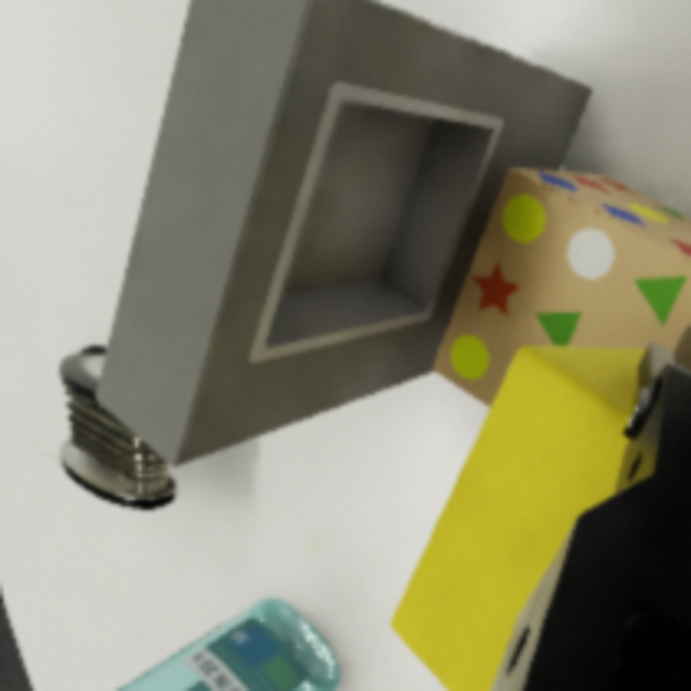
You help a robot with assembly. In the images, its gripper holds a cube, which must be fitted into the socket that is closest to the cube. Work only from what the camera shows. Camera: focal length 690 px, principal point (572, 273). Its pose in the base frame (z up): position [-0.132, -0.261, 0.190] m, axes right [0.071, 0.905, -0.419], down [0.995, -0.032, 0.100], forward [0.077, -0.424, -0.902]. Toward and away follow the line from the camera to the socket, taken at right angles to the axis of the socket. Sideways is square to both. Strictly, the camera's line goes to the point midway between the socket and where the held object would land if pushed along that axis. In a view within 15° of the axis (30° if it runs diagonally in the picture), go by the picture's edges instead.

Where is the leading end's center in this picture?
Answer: (539, 465)
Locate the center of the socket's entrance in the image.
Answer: (392, 226)
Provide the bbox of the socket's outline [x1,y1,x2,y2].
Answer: [263, 99, 494, 349]
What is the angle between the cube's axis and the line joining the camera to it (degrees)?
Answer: 67°
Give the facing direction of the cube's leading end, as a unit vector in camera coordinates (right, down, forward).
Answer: [-0.76, -0.43, 0.49]
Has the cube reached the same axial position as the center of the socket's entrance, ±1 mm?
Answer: No
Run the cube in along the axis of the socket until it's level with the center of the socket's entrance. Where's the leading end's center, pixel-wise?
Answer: (319, 316)
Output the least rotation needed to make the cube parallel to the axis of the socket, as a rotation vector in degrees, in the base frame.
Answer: [-8, 5, -2]
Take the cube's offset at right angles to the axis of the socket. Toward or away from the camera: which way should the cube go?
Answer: Away from the camera
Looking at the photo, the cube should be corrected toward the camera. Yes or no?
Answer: No
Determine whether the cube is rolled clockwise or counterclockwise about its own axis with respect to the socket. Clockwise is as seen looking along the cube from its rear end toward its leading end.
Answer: Clockwise
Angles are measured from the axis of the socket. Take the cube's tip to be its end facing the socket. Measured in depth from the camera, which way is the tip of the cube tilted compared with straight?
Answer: Away from the camera
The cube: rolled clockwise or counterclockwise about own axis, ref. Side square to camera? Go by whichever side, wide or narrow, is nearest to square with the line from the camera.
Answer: Counterclockwise
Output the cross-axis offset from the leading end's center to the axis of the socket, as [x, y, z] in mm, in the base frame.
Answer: [-17.4, 9.7, -13.4]
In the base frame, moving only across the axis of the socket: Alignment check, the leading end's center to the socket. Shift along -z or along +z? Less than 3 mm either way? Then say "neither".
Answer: -z
